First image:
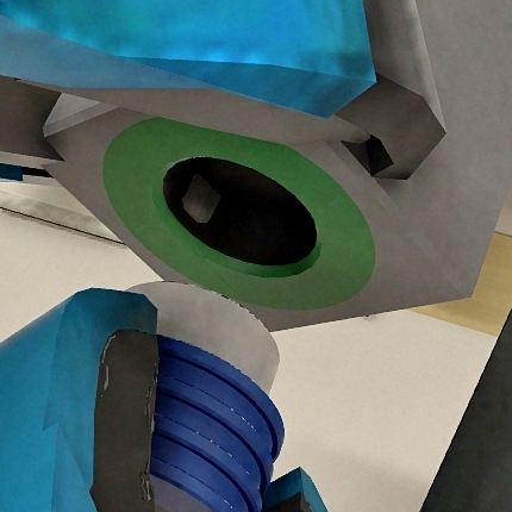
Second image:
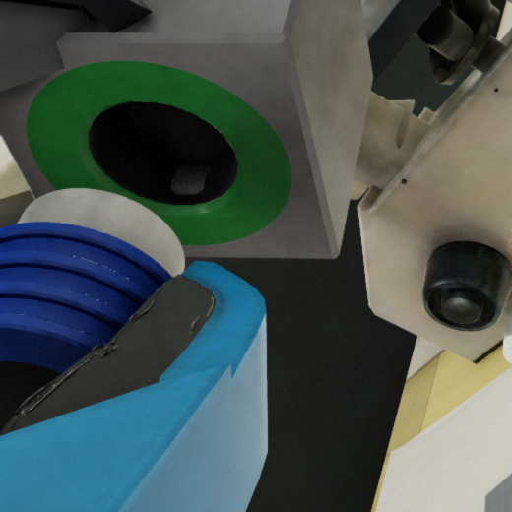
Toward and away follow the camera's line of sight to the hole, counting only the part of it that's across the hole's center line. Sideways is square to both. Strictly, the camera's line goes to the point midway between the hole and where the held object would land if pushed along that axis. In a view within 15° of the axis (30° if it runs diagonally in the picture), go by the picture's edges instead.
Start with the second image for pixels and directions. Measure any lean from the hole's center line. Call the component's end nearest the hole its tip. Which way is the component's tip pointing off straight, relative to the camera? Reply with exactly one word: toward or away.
away

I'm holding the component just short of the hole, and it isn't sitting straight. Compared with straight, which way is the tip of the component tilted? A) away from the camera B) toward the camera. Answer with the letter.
A

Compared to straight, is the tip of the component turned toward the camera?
No

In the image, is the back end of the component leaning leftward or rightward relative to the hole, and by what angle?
Leftward, 3°

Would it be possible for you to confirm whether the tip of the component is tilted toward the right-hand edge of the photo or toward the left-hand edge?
It is tilted toward the right-hand edge.

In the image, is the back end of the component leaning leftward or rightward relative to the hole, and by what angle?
Leftward, 3°

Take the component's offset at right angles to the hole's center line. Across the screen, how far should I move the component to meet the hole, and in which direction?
4.7 mm to the right

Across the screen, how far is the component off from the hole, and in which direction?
4.7 mm to the left

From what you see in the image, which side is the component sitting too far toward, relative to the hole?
The left

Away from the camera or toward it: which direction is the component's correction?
Away from the camera.
